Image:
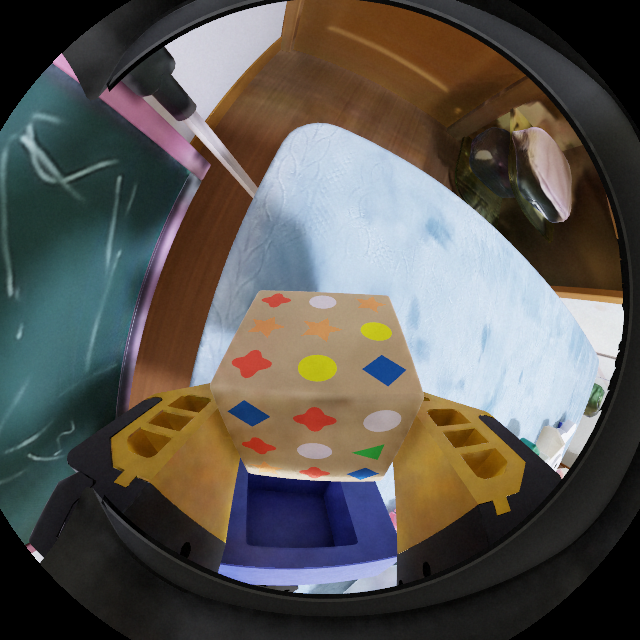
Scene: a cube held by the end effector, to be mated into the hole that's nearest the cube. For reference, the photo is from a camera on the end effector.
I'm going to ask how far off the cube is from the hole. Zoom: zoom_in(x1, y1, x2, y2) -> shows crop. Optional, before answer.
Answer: zoom_in(110, 300, 430, 620)
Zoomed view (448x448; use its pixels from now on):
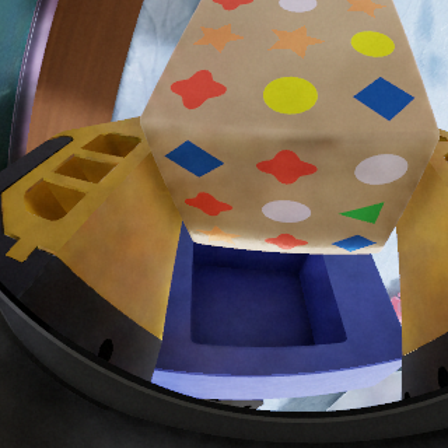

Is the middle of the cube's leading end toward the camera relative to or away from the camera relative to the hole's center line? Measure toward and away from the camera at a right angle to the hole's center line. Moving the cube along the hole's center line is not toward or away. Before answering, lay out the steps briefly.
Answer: Leading end at (291, 178), hole at (264, 284)
Gap along the axis ≈ 56.8 mm
Pushed straight in, it lands at (255, 269)
Its miss has a component of 10.2 px away from the camera
Scale that way ≈ 1.81 px/mm
Offset = 10.2 / 1.81 = 5.6 mm
Answer: away

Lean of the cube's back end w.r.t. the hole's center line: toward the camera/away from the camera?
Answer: toward

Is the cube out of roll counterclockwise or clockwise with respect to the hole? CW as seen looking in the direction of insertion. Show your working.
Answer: Across its leading end, its midline runs from (209, 171) to (373, 179)
Matched to the hole, that would run from (208, 182) to (371, 168)
So it's rolled about 10° clockwise
Answer: clockwise

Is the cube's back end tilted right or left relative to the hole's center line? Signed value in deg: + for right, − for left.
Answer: -10
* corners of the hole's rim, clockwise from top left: (194, 225), (317, 236), (348, 341), (190, 343)
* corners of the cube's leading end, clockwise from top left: (224, 113), (366, 120), (381, 254), (192, 243)
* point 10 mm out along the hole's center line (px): (270, 272)
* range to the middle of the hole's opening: 16.1 cm
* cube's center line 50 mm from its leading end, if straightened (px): (340, 41)
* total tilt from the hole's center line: 22 degrees
